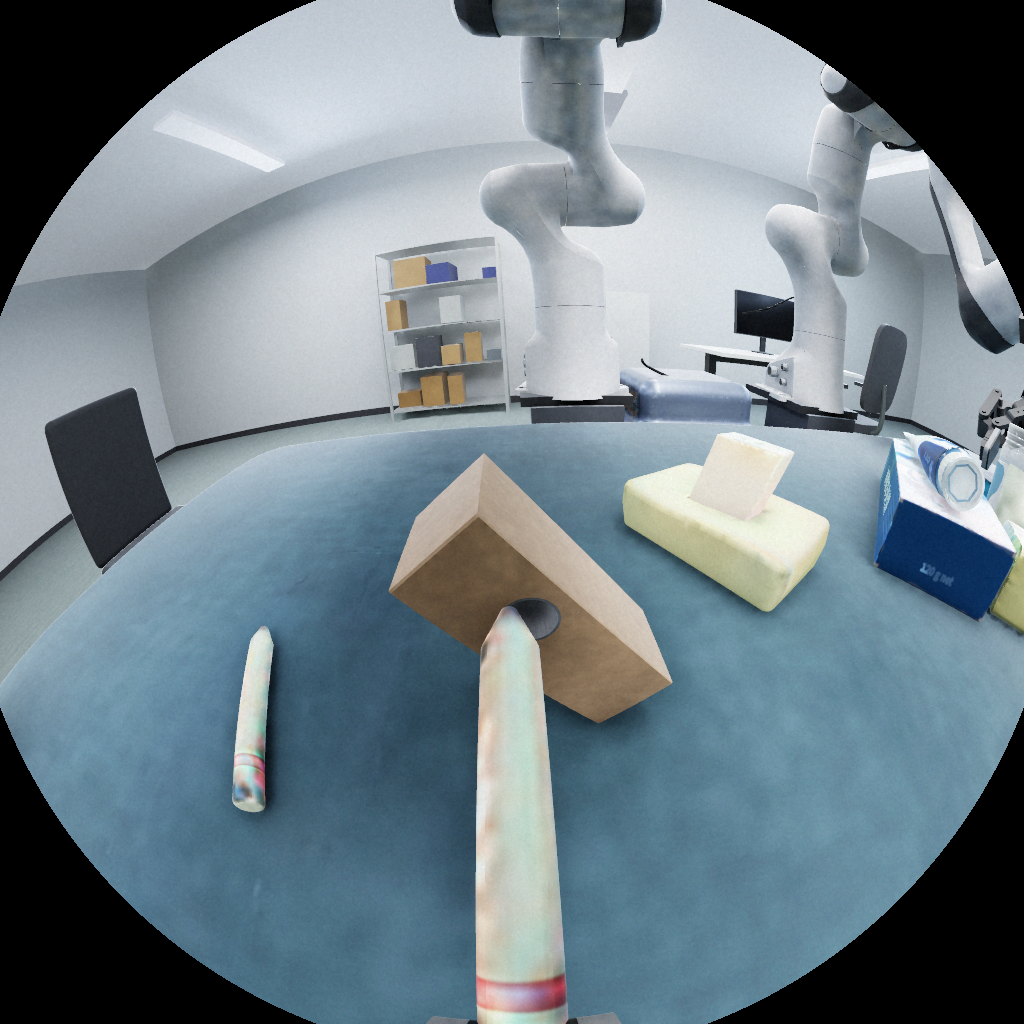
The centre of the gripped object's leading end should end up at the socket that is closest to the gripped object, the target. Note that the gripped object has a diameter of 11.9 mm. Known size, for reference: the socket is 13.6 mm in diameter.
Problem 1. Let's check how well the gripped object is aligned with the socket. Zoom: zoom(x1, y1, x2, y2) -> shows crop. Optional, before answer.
zoom(340, 590, 610, 860)
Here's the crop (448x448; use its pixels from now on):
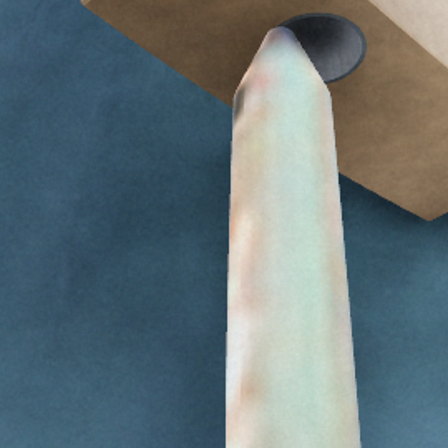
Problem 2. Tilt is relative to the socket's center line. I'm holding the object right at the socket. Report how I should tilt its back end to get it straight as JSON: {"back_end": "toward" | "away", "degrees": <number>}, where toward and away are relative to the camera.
{"back_end": "toward", "degrees": 5}
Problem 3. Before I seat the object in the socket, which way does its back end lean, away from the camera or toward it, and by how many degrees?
Away from the camera, by 5 degrees.
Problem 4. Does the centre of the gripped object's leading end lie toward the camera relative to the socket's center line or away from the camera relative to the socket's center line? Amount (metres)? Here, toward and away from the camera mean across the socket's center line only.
0.0059 m toward
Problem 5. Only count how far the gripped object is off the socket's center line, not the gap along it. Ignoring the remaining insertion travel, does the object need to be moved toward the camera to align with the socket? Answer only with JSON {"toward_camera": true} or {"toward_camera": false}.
{"toward_camera": false}
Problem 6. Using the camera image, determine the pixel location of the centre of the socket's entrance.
[315, 51]
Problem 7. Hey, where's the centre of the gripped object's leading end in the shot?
[280, 34]
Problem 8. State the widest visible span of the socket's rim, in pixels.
94
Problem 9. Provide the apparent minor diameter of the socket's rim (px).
66
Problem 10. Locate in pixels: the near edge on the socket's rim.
[313, 16]
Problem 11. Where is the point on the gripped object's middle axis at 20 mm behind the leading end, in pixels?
[283, 161]
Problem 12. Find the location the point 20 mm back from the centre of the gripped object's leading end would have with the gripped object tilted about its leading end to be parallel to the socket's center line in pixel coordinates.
[284, 153]
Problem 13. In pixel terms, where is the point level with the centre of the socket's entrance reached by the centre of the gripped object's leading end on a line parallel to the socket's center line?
[279, 23]
